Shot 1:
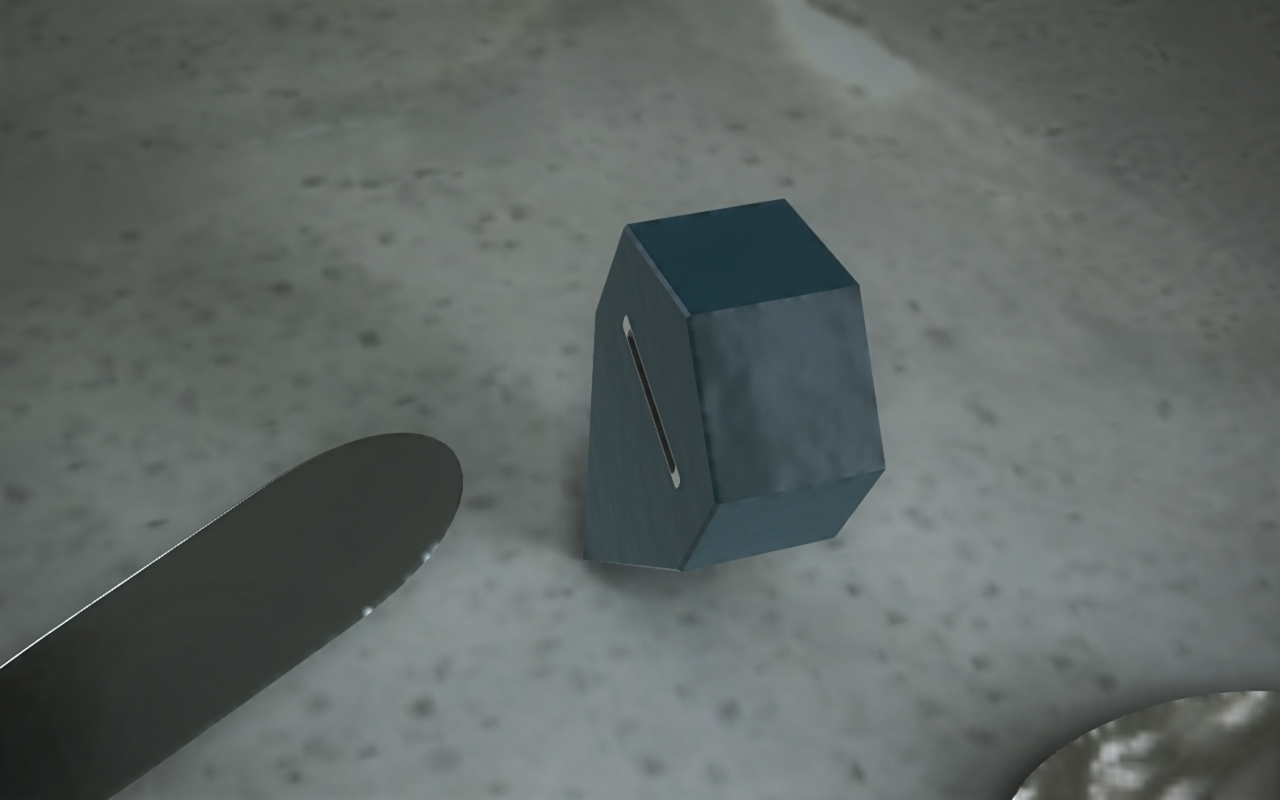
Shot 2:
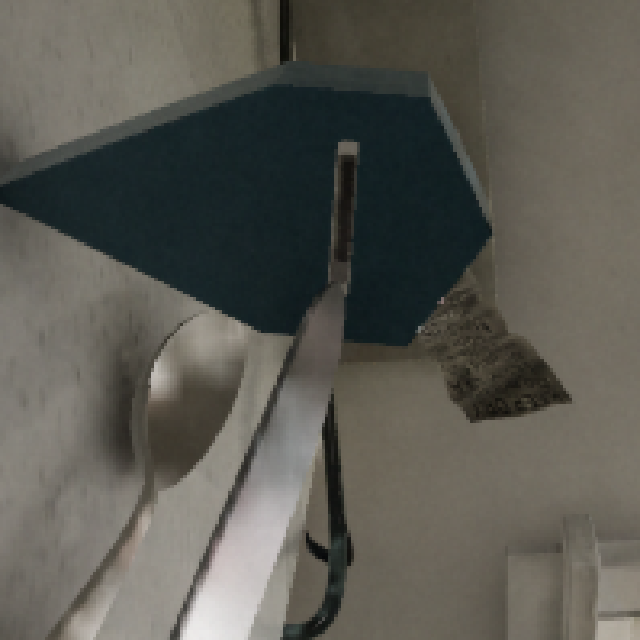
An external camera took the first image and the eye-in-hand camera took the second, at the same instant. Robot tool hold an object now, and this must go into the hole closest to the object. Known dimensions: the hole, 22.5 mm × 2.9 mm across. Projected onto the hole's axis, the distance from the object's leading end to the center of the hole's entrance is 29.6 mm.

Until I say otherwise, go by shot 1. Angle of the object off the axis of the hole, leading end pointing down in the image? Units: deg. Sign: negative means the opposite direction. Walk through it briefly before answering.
Leading end at [453, 452]
50 mm back along its center line: [134, 672]
If it were straight, that would be at [72, 527]
The difference has a component of 154.6 px down in the image
At about 7.83 px/mm, that's 154.6 / 7.83 = 19.7 mm
Its back end leans asin(19.7 / 50) = 23° that way, so its leading end points up in the image
So: -23
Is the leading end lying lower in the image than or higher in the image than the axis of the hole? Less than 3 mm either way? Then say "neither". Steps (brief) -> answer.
Leading end at [453, 452], hole at [650, 400]
Gap along the axis ≈ 29.6 mm
Pushed straight in, it lands at [659, 412]
Its miss has a component of 13.0 px down in the image
Scale that way ≈ 7.11 px/mm
Offset = 13.0 / 7.11 = 1.8 mm
So: neither
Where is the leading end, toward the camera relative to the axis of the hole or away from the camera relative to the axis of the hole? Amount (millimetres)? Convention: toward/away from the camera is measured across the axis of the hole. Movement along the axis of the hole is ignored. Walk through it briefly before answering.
Shot 1: leading end at [453, 452], hole at [650, 400]
Shot 2: leading end at [342, 299], hole at [343, 220]
Let g be the gap along the axis, d the offset away from shot 1's camera, and s the offset downward in shot 1
s ≈ 1.8 mm
In shot 1 it looks 27.5 mm out along the axis: 0.96 g + 0.29 d = 27.5
In shot 2 it looks 2.3 mm across the axis (right is positive): -0.97 d - 0.26 s = 2.3
Solving: g = 29.5 mm, d = -2.9 mm
So: Toward, 2.9 mm
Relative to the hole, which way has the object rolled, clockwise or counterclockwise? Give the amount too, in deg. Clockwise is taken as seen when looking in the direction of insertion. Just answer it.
Counterclockwise, 3°
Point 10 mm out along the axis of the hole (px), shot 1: [583, 413]
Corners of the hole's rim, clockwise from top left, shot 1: [630, 327], [676, 467], [671, 476], [626, 336]
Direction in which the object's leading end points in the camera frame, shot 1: [0.79, -0.56, 0.26]
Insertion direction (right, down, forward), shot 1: [0.94, -0.18, 0.28]
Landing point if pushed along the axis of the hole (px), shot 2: [353, 237]
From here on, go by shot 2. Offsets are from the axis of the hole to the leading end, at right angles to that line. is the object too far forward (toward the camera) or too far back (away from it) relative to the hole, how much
too far back, 2.6 mm
